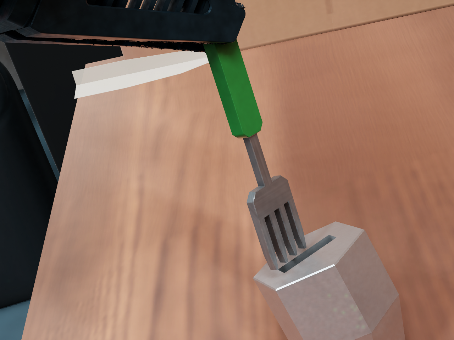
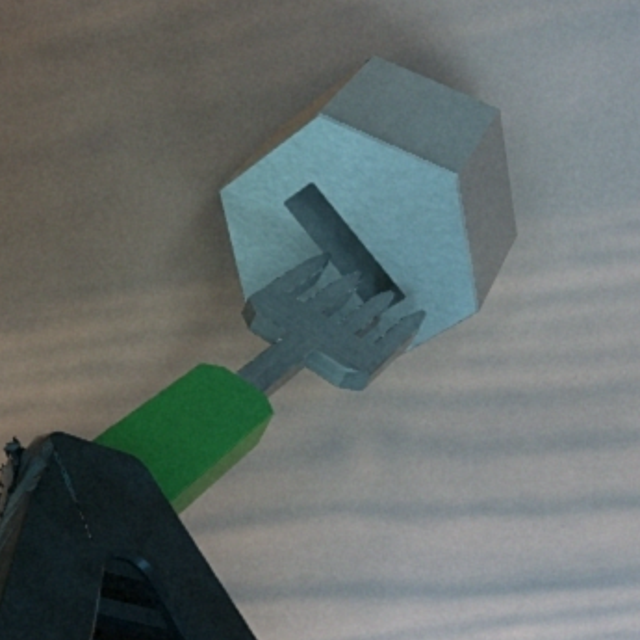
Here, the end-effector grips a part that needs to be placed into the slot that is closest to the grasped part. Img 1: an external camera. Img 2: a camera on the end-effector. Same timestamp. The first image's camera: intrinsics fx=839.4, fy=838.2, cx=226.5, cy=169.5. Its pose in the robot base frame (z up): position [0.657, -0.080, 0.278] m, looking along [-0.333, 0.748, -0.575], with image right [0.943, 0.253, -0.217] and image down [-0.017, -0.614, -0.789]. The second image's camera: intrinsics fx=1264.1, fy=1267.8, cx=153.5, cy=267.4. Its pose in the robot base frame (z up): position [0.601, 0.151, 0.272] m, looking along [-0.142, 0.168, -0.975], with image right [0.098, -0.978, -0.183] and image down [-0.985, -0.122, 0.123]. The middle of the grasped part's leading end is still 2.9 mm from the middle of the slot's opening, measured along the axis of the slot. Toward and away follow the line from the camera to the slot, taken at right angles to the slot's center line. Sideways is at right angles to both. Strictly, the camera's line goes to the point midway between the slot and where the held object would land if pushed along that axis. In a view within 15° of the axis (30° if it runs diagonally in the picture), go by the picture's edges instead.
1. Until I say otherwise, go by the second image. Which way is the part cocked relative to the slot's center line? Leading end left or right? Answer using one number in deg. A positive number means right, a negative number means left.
8

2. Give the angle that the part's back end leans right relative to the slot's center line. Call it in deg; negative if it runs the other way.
-8

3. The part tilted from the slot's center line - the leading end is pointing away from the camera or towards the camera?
Away

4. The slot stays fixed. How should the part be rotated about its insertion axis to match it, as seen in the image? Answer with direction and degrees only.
clockwise 27 degrees

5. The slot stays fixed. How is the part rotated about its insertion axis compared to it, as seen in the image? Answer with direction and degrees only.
counterclockwise 27 degrees

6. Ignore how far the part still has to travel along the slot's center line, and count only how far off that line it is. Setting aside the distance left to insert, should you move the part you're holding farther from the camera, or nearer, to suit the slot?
Nearer

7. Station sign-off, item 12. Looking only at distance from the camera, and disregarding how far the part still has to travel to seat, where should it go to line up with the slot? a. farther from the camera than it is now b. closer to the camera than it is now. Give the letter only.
b

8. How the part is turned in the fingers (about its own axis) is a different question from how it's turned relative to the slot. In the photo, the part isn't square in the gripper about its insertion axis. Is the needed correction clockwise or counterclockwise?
Clockwise

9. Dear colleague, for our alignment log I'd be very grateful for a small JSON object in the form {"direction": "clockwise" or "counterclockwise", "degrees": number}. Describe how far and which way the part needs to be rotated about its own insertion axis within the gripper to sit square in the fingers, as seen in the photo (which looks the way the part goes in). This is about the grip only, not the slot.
{"direction": "clockwise", "degrees": 20}
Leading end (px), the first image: (288, 258)
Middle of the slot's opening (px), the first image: (307, 253)
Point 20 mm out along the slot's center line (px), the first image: (283, 211)
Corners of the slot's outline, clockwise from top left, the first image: (277, 269), (328, 234), (336, 237), (284, 273)
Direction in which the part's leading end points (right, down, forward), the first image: [0.30, 0.92, 0.24]
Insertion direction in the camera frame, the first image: [0.48, 0.85, 0.22]
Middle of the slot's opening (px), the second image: (344, 249)
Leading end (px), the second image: (372, 289)
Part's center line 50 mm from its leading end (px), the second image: (243, 391)
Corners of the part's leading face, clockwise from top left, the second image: (326, 250), (428, 312), (419, 329), (317, 267)
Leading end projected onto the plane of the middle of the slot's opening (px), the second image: (377, 282)
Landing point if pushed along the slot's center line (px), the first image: (292, 264)

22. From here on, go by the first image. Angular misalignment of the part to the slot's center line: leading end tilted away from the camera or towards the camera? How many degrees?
Away, 1°

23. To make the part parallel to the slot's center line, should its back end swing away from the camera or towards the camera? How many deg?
Away, 1°
